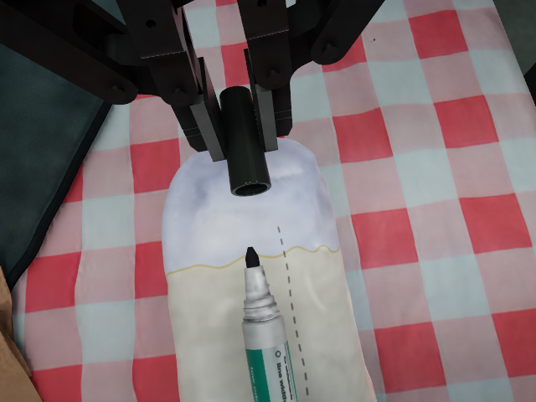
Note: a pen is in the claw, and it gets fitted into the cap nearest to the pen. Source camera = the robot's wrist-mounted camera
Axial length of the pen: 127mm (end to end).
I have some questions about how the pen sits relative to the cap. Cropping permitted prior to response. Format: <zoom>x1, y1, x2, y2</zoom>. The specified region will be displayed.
<zoom>160, 140, 340, 320</zoom>
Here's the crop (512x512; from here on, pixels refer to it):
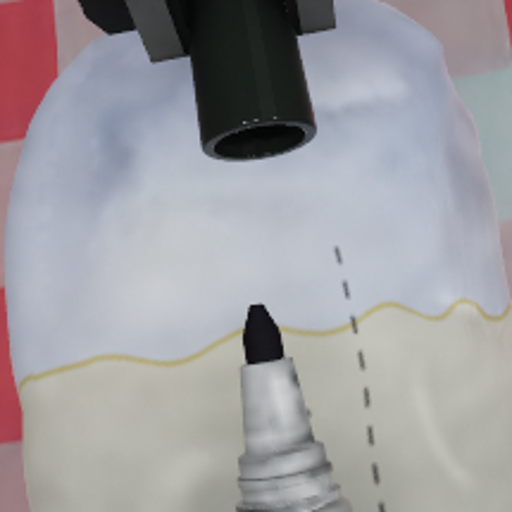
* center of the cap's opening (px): (260, 141)
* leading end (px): (256, 304)
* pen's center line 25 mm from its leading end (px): (288, 495)
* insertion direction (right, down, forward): [-0.17, -0.94, 0.29]
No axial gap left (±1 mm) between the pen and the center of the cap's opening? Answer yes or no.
no
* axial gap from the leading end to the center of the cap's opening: 23 mm
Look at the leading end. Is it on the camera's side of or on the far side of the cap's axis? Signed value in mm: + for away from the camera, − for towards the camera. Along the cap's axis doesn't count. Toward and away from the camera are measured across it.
-3
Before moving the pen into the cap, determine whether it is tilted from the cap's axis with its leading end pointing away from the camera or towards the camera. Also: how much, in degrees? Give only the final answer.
towards, 11°
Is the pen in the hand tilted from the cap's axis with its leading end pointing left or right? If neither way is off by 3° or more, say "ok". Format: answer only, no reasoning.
ok
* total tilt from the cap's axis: 11°
